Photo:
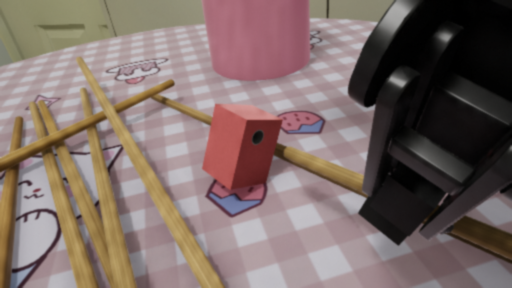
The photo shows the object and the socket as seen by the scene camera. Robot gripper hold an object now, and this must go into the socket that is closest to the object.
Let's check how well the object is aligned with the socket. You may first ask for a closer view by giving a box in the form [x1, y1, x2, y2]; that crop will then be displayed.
[240, 100, 350, 210]
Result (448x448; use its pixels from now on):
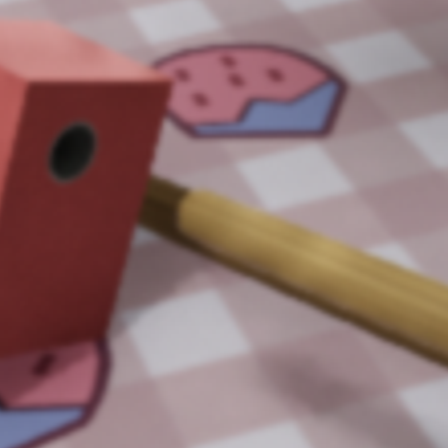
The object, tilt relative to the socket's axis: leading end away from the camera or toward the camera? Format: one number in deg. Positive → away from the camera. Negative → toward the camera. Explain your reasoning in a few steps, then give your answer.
Leading end at [189, 209]
20 mm back along its center line: [349, 277]
If it were straight, that would be at [346, 294]
The difference has a component of 5.1 px toward the camera
At about 5.35 px/mm, that's 5.1 / 5.35 = 1.0 mm
Its back end leans asin(1.0 / 20) = 3° that way, so its leading end points away from the camera
Answer: +3
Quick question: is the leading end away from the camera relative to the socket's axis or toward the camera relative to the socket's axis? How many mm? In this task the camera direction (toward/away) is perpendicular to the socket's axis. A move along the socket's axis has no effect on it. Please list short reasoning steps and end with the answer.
Leading end at [189, 209], socket at [72, 152]
Gap along the axis ≈ 17.2 mm
Pushed straight in, it lands at [75, 148]
Its miss has a component of 0.5 px away from the camera
Scale that way ≈ 6.01 px/mm
Offset = 0.5 / 6.01 = 0.1 mm
Answer: Away, 0.1 mm
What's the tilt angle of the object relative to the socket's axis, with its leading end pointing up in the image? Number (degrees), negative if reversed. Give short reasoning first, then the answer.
Leading end at [189, 209]
20 mm back along its center line: [349, 277]
If it were straight, that would be at [346, 294]
The difference has a component of 16.6 px up in the image
At about 10.96 px/mm, that's 16.6 / 10.96 = 1.5 mm
Its back end leans asin(1.5 / 20) = 4° that way, so its leading end points down in the image
Answer: -4
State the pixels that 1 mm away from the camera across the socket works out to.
6.0
